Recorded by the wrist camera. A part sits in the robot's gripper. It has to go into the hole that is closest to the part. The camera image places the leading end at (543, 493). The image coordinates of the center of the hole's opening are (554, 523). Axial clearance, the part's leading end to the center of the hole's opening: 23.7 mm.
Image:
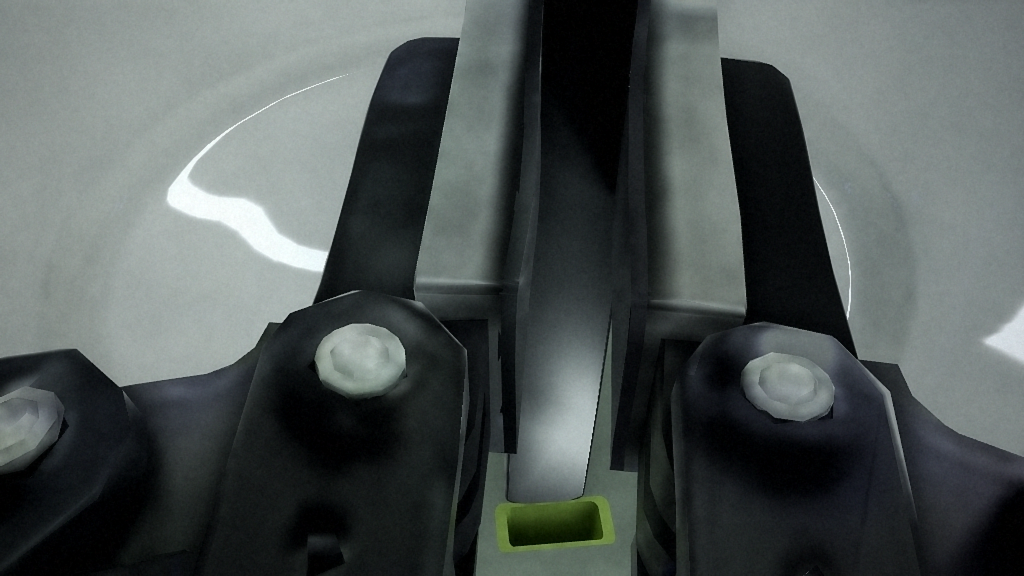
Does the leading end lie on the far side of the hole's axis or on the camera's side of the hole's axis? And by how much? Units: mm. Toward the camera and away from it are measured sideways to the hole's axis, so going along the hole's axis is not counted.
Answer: Camera's side, 9 mm
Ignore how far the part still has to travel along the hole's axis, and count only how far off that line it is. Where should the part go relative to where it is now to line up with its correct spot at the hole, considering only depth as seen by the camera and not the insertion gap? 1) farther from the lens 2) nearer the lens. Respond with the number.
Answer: 1
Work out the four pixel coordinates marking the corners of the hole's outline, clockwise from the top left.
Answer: (505, 507), (597, 500), (604, 539), (509, 547)
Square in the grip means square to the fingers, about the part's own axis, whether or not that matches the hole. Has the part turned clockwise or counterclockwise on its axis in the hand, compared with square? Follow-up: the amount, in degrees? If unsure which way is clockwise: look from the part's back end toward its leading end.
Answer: Counterclockwise, 10 deg
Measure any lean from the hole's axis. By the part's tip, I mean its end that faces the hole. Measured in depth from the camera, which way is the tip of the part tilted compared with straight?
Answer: Toward the camera
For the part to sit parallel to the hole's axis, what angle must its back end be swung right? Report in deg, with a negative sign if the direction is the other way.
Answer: -1
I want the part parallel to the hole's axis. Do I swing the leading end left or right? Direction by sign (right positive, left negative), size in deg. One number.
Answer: +1
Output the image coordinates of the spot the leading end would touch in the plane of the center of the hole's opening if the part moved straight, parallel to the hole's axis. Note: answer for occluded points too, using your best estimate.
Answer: (538, 574)
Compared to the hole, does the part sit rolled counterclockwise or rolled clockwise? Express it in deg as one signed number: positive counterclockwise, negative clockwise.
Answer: 0
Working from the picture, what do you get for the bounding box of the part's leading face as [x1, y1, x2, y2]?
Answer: [503, 482, 584, 505]
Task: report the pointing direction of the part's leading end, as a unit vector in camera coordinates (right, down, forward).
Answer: [-0.03, 0.76, 0.65]
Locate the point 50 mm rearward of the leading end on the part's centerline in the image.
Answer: (570, 205)
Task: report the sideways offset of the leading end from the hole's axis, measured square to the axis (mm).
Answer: 10 mm
